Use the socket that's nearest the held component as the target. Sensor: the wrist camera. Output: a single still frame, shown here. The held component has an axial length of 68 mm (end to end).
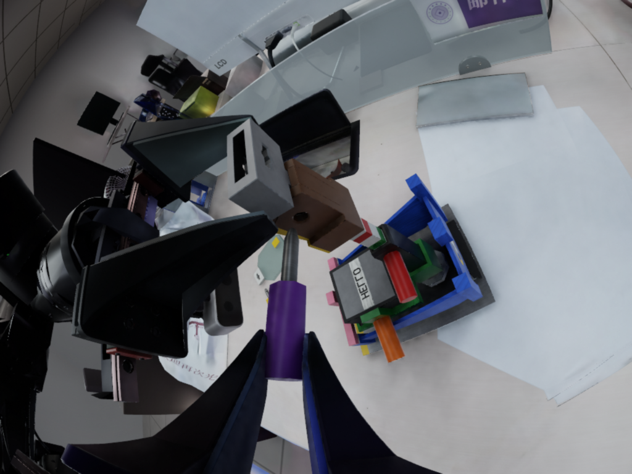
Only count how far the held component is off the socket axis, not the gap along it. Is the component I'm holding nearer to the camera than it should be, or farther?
It's nearer than it should be.
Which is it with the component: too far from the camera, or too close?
Too close to the camera, 2.8 mm.
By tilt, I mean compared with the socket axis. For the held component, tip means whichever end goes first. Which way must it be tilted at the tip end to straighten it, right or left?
left
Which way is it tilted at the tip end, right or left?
right
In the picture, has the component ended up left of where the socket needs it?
Yes
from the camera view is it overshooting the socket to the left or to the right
to the left
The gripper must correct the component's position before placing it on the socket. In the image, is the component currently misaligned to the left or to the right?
To the left
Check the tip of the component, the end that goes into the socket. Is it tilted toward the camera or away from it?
Away from it
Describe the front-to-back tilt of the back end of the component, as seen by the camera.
Leaning toward the camera
